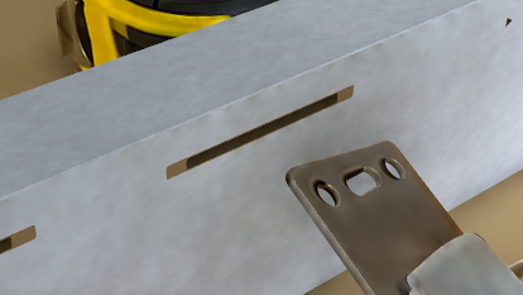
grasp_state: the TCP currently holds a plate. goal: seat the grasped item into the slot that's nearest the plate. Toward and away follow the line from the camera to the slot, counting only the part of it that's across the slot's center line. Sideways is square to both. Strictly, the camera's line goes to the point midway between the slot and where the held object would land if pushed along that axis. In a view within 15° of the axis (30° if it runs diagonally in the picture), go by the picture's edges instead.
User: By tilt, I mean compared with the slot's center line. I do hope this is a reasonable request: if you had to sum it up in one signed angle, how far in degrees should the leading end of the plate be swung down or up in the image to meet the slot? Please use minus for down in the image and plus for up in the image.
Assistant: -16°
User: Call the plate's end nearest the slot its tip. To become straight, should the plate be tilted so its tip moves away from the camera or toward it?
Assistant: It should be tilted so its tip moves away from the camera.
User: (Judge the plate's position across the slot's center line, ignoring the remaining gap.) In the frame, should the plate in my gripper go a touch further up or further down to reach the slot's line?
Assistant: down
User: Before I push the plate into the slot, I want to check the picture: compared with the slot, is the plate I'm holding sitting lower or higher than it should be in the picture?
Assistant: higher
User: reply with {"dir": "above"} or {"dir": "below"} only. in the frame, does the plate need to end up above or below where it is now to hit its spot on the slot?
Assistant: {"dir": "below"}
